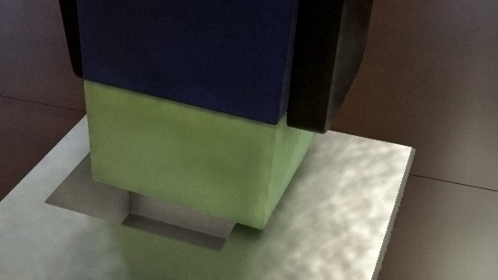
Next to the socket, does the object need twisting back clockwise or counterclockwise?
counterclockwise
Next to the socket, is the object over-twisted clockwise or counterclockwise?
clockwise
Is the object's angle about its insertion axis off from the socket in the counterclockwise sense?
No.
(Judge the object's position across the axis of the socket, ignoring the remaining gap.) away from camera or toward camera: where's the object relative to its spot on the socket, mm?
away from camera, 3.5 mm
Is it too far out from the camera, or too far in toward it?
Too far out from the camera, 3.5 mm.
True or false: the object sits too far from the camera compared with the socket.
True
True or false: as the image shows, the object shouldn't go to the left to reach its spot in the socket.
False
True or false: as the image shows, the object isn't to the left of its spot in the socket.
True
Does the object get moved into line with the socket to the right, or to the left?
left
